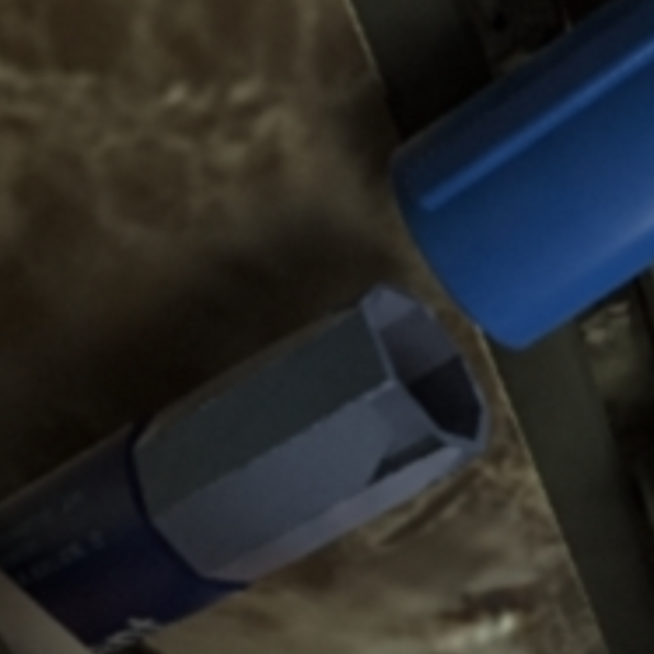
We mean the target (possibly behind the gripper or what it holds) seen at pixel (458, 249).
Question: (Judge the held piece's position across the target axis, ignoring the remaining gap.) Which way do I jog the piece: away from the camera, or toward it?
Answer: away

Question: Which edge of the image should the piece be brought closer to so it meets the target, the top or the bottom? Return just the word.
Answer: top

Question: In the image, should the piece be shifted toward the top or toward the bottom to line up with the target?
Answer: Toward the top

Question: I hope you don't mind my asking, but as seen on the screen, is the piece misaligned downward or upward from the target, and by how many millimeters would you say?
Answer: Downward, 7.2 mm

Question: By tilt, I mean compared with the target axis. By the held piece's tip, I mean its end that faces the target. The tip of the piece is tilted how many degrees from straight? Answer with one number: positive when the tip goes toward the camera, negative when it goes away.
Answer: +1.7°

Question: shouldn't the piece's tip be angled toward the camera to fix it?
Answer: no
